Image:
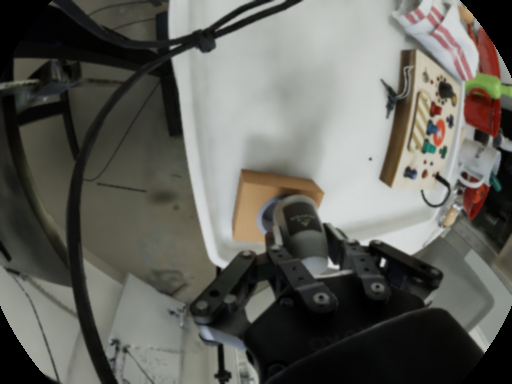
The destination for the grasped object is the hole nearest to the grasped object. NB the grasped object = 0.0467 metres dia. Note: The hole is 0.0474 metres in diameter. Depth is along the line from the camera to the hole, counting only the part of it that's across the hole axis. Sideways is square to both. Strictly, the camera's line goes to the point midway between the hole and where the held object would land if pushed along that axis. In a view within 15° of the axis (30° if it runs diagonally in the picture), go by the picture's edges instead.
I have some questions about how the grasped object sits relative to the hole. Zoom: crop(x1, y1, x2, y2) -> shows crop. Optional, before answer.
crop(200, 140, 350, 290)
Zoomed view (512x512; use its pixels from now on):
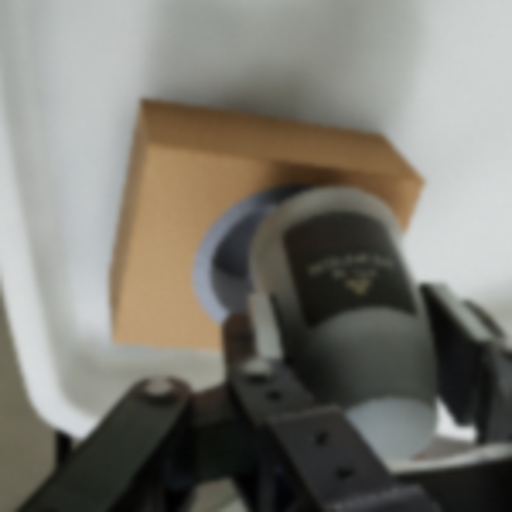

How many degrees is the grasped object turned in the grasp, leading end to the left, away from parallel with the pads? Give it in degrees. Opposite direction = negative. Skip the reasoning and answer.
0

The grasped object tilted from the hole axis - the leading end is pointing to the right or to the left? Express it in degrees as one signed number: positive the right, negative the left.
8

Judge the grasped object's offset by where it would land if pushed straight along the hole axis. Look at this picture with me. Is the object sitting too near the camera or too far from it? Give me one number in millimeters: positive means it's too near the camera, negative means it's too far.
+5.1 mm

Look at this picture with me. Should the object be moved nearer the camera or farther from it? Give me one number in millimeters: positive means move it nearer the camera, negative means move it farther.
-5.1 mm

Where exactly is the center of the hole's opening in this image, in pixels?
[283, 266]

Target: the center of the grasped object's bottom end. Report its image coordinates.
[326, 253]

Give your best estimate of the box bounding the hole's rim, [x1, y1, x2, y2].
[209, 201, 354, 324]

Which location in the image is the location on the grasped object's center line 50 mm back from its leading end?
[360, 374]

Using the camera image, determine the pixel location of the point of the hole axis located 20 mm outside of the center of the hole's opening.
[301, 305]

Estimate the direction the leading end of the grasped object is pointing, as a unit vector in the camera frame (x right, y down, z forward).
[0.00, -0.48, 0.88]

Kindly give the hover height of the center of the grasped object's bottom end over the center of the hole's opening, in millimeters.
9.9 mm

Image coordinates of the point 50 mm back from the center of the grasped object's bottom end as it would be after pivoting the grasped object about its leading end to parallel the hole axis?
[387, 368]
